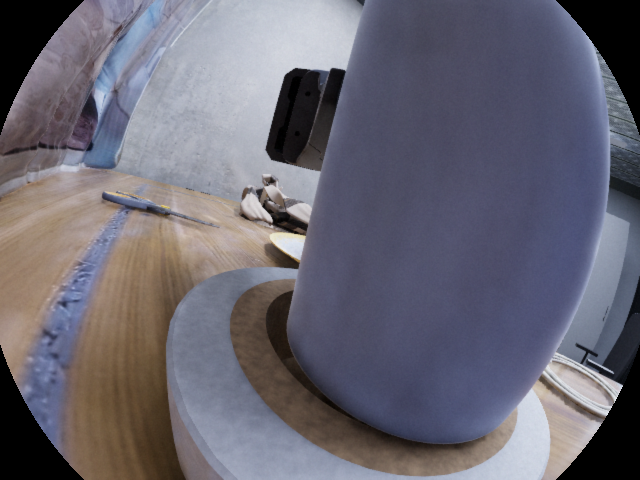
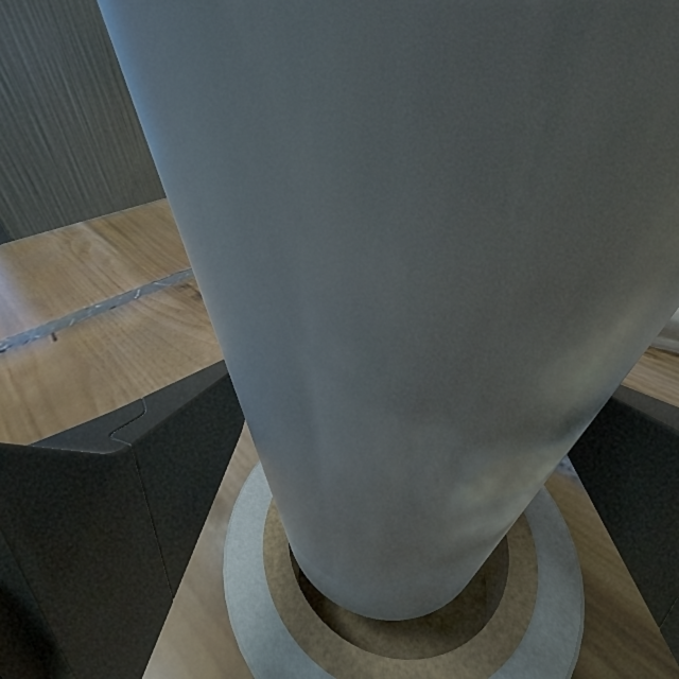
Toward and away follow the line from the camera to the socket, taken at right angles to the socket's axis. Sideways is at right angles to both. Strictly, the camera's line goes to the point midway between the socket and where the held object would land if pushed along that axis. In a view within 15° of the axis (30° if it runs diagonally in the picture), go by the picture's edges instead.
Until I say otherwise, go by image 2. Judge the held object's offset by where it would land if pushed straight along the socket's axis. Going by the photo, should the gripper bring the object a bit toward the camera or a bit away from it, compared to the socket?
A bit toward the camera, 5.2 mm.
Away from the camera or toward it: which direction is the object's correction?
Toward the camera.
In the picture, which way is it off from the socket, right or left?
left
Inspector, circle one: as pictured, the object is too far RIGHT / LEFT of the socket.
Left
